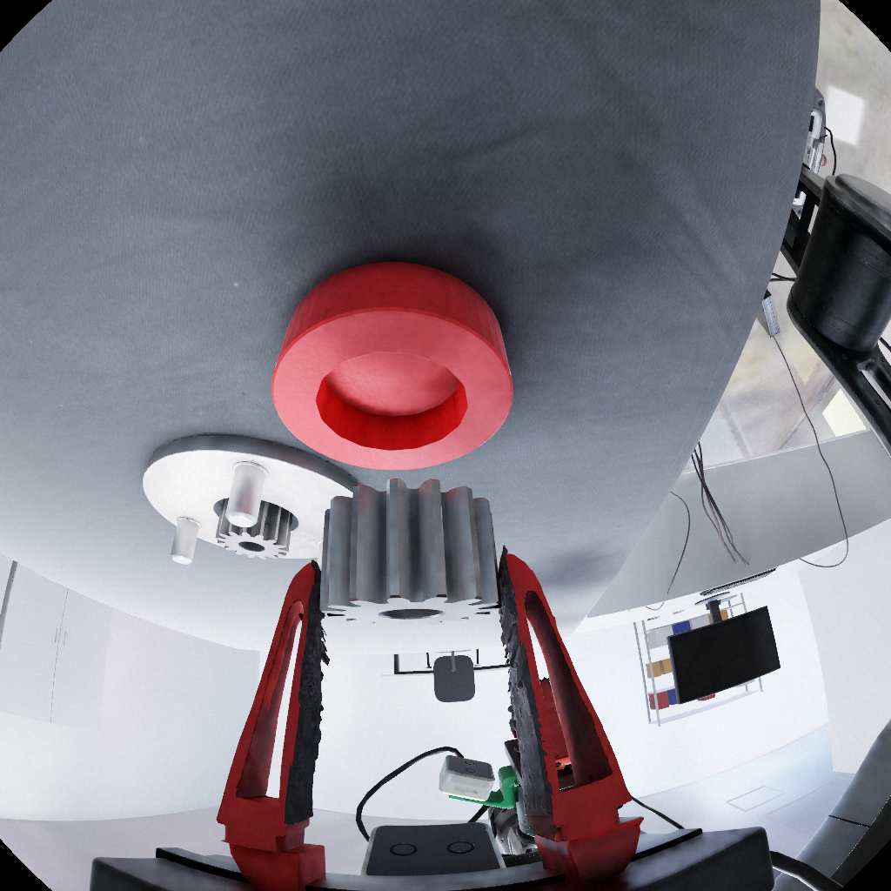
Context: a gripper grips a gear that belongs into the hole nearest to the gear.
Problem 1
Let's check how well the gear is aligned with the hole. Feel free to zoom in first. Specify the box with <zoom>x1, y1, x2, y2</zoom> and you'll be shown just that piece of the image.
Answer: <zoom>200, 200, 680, 680</zoom>
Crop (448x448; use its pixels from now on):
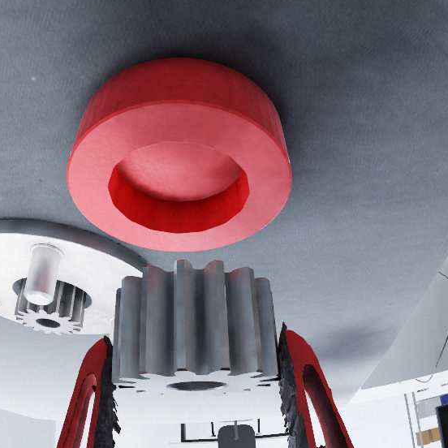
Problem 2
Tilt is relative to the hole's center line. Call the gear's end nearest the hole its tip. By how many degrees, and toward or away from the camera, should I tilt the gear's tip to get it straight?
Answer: 2 degrees, away from the camera.
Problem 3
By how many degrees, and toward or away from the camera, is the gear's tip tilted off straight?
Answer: 2 degrees, toward the camera.
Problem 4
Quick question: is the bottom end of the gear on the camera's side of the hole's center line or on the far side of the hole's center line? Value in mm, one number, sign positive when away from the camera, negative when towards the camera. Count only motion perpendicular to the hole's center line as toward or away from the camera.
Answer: 1.9
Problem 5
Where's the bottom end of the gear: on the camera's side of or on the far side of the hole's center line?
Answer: Far side
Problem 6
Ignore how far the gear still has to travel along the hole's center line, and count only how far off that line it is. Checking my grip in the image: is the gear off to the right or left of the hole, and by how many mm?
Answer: Right, 4.9 mm
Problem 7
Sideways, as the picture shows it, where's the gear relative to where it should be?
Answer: Too far right
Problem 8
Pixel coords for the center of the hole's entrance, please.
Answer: (178, 193)
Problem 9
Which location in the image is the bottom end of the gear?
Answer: (194, 294)
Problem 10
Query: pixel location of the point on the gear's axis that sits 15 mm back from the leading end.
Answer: (195, 347)
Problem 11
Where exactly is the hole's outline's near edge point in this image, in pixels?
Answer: (178, 140)
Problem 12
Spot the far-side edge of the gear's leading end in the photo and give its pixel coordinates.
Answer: (193, 319)
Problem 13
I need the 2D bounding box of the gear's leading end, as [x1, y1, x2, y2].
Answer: [117, 258, 270, 319]
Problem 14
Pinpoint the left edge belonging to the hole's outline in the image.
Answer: (108, 193)
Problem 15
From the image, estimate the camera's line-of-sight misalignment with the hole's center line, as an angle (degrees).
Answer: 50
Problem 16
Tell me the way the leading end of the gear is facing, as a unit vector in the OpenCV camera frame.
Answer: [-0.06, -0.84, 0.53]
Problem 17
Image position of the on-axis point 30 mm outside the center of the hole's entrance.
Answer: (176, 277)
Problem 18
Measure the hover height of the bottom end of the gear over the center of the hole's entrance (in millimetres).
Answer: 34.2
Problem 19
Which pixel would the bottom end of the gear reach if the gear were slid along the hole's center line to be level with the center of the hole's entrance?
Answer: (193, 197)
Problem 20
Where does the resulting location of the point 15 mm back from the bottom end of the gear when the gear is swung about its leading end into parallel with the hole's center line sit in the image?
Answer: (195, 346)
